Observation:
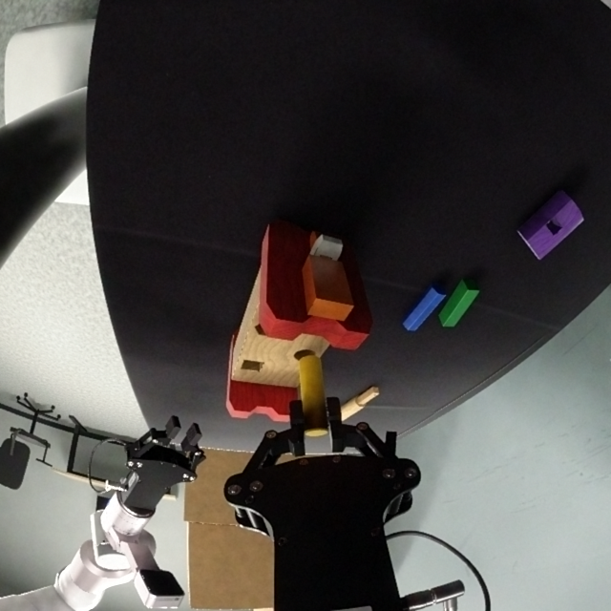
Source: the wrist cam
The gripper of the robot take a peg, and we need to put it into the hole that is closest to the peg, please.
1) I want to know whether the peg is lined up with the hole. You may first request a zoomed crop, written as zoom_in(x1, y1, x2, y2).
zoom_in(250, 320, 380, 450)
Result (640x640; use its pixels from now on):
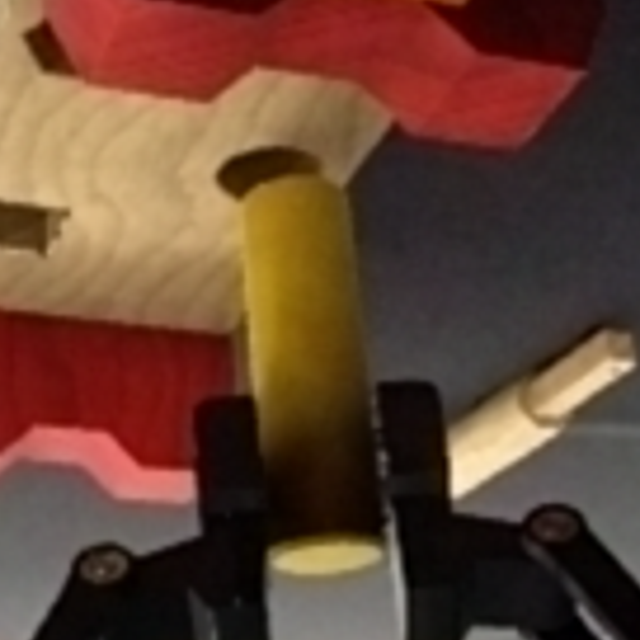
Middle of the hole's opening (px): (269, 176)
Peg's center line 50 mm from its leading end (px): (325, 529)
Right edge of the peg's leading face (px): (347, 193)
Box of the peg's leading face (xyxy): [240, 171, 347, 224]
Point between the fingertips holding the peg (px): (318, 444)
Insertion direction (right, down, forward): [-0.07, -0.76, 0.65]
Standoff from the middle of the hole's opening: 6 mm
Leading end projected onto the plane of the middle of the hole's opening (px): (290, 163)
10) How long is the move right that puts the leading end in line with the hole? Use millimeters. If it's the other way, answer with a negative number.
-3
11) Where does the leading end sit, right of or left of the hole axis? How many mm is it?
Right, 3 mm
